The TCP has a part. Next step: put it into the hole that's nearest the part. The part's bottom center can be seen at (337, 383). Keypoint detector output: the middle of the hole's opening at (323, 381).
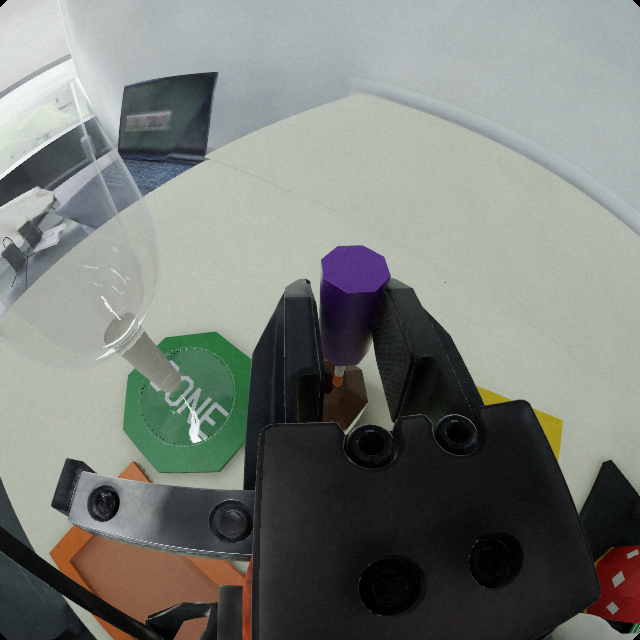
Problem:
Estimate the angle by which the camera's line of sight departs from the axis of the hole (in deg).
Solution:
21

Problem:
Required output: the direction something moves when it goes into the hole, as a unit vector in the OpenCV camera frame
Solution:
[-0.02, 0.54, 0.84]

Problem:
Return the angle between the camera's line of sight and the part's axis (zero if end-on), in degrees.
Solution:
24

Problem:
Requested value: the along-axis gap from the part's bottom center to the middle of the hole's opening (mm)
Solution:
2.5

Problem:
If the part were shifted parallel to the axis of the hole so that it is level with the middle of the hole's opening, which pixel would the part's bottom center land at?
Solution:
(336, 385)

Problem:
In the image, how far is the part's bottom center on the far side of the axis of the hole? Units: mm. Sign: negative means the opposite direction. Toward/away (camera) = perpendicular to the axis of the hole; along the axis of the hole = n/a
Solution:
-1.0

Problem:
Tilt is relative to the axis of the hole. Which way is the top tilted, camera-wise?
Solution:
Away from the camera.

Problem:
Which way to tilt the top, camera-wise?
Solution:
Toward the camera.

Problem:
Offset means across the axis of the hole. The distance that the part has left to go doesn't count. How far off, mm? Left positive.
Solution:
-6.4 mm

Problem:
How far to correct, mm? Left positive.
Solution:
6.4 mm

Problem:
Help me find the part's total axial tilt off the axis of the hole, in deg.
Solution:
3
